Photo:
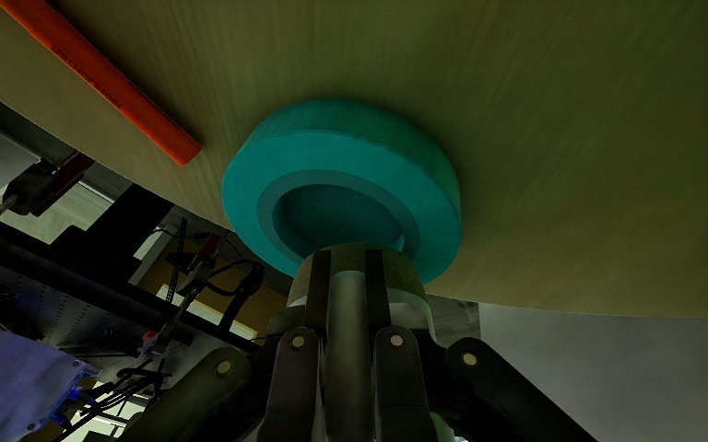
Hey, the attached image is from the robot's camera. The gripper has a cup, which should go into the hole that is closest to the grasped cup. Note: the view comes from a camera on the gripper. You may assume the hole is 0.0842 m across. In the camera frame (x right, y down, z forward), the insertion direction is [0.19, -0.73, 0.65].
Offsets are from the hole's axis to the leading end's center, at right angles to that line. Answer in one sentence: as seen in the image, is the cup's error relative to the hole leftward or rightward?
Its error is rightward.

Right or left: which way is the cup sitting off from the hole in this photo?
right

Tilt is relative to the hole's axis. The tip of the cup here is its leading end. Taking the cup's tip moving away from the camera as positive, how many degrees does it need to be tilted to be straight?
2°

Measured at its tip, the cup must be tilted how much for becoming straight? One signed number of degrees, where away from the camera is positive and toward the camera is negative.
+2°

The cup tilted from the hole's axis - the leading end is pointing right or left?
Left

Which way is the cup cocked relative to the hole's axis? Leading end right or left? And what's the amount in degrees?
Left, 13°

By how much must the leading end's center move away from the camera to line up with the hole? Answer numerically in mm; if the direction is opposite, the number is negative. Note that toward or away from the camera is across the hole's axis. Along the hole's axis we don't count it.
-21

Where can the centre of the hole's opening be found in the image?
[336, 234]

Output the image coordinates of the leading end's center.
[355, 271]

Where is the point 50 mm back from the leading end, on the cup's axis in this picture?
[358, 350]

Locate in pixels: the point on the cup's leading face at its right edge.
[410, 274]

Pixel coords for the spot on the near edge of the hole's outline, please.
[345, 187]

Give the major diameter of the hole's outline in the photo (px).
135 px

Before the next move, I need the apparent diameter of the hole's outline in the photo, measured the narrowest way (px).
83 px

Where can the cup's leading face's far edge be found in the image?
[347, 295]

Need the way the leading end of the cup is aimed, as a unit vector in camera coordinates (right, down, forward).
[-0.03, -0.80, 0.60]

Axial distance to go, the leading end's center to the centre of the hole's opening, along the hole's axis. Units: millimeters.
10 mm

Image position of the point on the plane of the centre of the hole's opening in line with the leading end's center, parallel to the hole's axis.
[358, 259]
